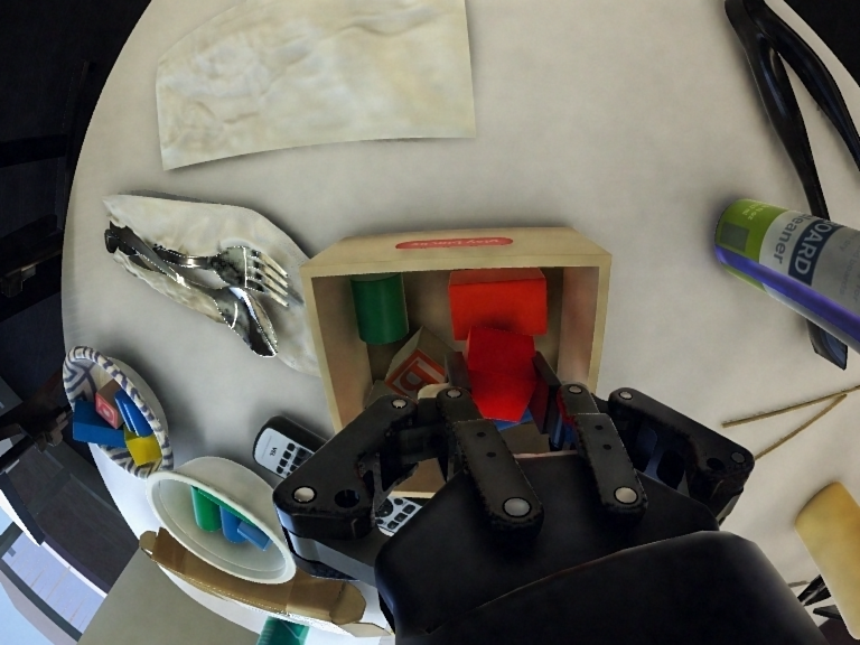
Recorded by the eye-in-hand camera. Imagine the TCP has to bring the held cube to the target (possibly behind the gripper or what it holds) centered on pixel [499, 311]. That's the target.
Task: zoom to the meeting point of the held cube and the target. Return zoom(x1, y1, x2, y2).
zoom(380, 220, 610, 450)
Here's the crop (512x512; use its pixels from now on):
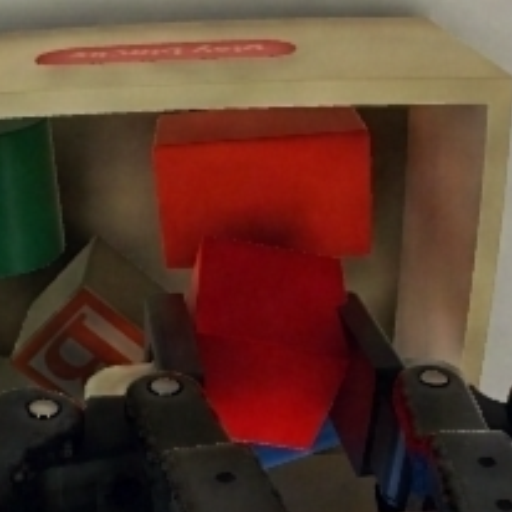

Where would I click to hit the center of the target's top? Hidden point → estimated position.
(265, 204)

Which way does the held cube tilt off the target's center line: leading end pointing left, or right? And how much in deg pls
5° right

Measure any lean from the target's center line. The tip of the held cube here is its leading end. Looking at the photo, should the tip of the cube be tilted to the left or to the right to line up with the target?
To the left.

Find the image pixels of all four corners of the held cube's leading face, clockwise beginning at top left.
(202, 232), (342, 256), (305, 351), (178, 330)

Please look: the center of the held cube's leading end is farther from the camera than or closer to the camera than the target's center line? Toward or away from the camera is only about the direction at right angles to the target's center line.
Farther

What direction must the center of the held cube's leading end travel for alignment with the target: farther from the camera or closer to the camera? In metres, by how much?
0.0165 m closer

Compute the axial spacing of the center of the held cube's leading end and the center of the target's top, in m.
0.0101

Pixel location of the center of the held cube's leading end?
(257, 295)

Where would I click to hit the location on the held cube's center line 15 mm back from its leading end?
(257, 345)

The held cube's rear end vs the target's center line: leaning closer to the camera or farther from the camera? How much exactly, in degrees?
14° farther

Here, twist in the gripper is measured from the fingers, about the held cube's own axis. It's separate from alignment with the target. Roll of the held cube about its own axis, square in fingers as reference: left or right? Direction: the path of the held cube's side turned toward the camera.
Right

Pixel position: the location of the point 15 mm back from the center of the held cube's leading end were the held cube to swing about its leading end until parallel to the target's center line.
(261, 330)

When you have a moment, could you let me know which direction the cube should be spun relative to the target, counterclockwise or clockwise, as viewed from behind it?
Counterclockwise

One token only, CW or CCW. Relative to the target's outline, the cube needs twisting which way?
CCW

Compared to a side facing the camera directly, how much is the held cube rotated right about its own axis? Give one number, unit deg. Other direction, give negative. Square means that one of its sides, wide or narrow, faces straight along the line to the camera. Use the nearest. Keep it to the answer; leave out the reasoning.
13

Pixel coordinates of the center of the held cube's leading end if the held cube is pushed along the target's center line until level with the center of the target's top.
(255, 274)

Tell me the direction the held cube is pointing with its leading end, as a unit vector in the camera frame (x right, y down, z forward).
[0.13, -0.61, 0.78]

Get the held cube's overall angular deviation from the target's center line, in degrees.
15
